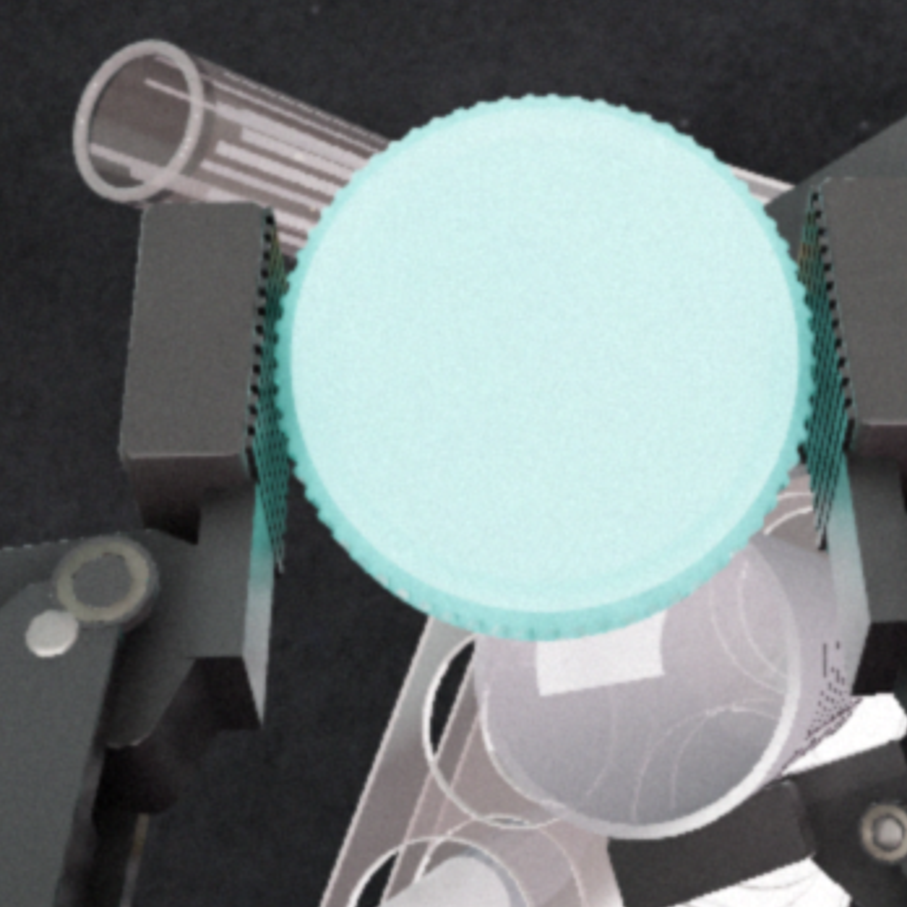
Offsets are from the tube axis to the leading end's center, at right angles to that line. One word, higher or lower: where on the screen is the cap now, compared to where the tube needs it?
higher
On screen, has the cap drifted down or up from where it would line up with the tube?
Up
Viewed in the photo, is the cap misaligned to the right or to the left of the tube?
Right
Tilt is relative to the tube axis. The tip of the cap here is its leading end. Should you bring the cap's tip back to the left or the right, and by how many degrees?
The right, 14°
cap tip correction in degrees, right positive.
14
